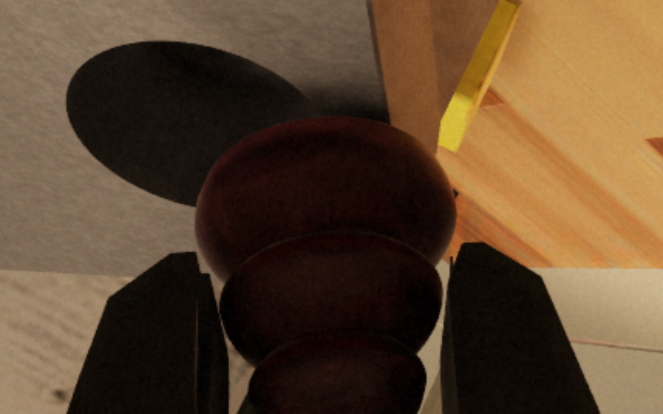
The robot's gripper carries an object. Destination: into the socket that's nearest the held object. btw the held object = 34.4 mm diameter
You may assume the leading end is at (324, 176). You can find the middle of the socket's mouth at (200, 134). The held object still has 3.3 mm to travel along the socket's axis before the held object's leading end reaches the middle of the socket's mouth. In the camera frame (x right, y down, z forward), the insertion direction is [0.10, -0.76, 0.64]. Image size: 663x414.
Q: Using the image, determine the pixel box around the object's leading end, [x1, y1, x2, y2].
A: [211, 107, 434, 235]
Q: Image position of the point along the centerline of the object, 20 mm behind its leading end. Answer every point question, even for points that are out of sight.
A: (332, 306)
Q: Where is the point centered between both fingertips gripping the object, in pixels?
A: (331, 298)
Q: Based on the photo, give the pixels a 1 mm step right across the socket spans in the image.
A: 7.4
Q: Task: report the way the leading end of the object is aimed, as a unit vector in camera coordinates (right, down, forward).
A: [-0.12, -0.78, 0.61]
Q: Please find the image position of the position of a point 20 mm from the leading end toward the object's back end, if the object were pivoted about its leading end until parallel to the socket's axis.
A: (296, 304)
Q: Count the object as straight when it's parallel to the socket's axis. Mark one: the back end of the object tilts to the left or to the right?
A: right
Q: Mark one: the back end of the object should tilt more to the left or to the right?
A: left
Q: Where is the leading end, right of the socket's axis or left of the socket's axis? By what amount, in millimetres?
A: 17.7 mm right
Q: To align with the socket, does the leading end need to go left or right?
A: Left
